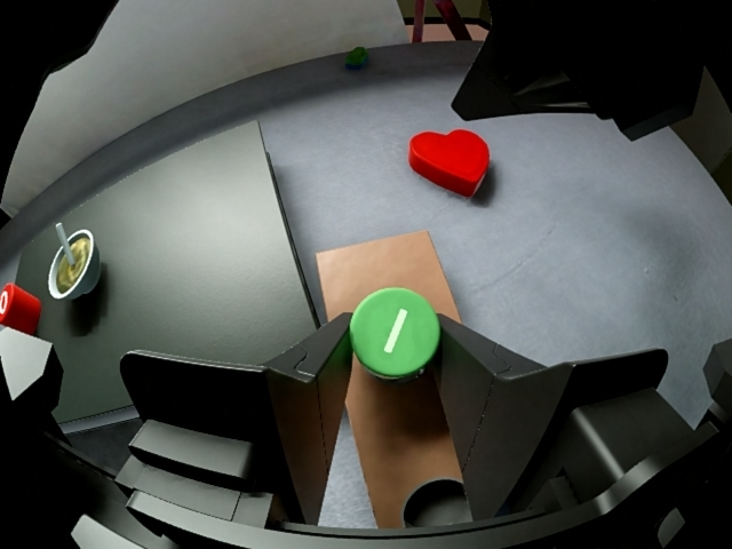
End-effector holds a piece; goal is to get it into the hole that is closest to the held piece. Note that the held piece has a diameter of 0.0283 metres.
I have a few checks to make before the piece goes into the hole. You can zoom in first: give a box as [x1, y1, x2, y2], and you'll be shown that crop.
[310, 280, 460, 430]
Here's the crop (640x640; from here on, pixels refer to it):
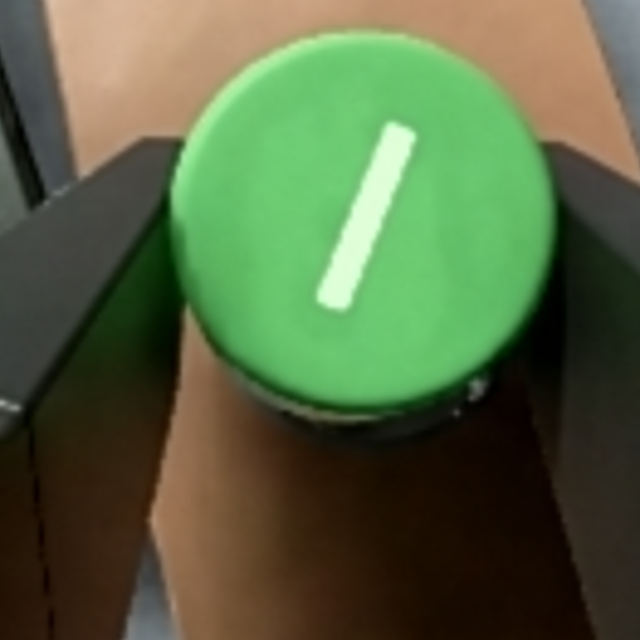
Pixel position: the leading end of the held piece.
x=342, y=268
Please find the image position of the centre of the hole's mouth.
x=370, y=287
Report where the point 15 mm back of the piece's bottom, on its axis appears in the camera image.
x=353, y=244
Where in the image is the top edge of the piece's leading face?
x=339, y=120
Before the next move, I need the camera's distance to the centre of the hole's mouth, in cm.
12.4 cm
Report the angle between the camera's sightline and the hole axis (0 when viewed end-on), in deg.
13
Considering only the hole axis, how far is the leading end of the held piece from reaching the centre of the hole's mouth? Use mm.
Hard to tell from nearly end-on: probably 0 to 6 mm. A side view would help.
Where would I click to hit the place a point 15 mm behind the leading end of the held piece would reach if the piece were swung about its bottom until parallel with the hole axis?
x=352, y=227
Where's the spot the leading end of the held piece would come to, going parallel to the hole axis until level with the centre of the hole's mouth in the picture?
x=340, y=276
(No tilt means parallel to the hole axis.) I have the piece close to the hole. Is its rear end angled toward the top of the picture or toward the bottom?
Bottom
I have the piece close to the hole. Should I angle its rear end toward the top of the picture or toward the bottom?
Top
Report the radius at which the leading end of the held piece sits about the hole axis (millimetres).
3.1
